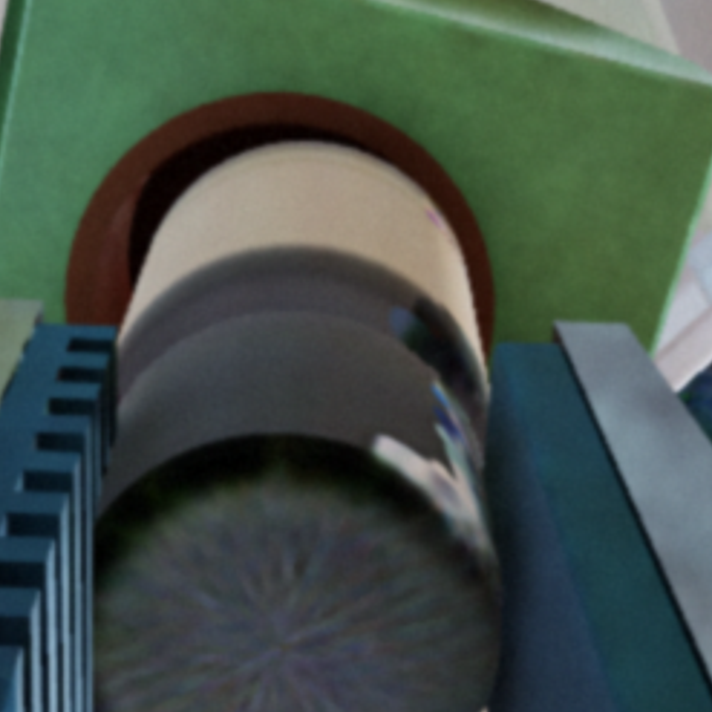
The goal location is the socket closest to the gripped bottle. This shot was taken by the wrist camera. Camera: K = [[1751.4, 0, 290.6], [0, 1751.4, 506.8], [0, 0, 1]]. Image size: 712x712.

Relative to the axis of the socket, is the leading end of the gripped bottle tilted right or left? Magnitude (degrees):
1.9 degrees left

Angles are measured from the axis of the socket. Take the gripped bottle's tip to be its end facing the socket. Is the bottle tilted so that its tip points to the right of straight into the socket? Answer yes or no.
no

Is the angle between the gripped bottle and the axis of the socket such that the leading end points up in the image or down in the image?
Up

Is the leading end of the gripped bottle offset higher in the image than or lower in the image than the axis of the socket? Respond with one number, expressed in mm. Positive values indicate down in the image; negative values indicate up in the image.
-1.6

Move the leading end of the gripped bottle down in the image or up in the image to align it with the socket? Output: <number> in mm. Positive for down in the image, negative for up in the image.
1.6

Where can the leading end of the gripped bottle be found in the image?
(305, 300)

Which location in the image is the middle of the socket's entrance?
(278, 311)

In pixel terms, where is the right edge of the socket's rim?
(465, 314)

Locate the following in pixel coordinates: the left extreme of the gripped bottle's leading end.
(143, 299)

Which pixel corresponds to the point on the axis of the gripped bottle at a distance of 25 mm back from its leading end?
(297, 408)

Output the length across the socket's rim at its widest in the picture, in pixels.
373

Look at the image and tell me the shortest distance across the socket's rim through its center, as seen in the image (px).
362

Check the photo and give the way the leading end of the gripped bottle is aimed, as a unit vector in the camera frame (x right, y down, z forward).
[0.03, -0.38, 0.93]

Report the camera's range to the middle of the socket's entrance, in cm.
13.5 cm

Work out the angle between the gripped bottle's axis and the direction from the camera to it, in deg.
15.3

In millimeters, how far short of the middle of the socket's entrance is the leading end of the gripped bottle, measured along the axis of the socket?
Can't tell exactly when looking along the axis: about 0 to 8 mm. A side view would settle it.

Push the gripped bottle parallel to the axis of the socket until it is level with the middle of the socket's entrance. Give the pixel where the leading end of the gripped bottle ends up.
(307, 292)

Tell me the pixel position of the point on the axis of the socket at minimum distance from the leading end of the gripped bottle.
(275, 320)

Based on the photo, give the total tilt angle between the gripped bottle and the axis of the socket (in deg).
2.9
